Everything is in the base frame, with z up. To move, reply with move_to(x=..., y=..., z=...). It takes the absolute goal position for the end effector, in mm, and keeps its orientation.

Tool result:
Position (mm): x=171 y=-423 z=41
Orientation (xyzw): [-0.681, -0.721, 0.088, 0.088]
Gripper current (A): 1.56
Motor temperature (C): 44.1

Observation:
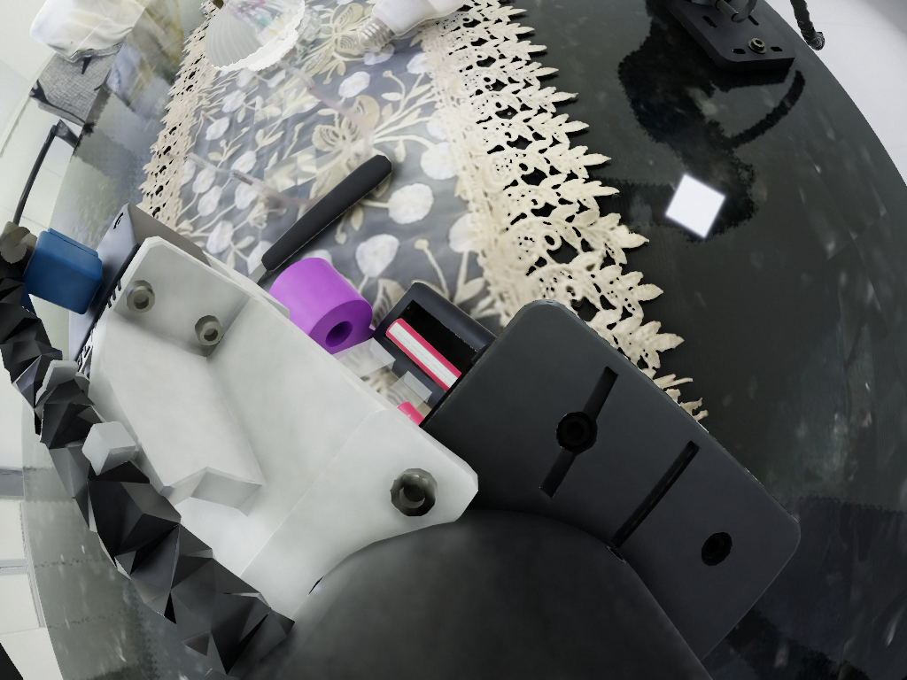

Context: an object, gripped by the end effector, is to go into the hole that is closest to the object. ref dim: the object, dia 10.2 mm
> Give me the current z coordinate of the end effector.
41 mm
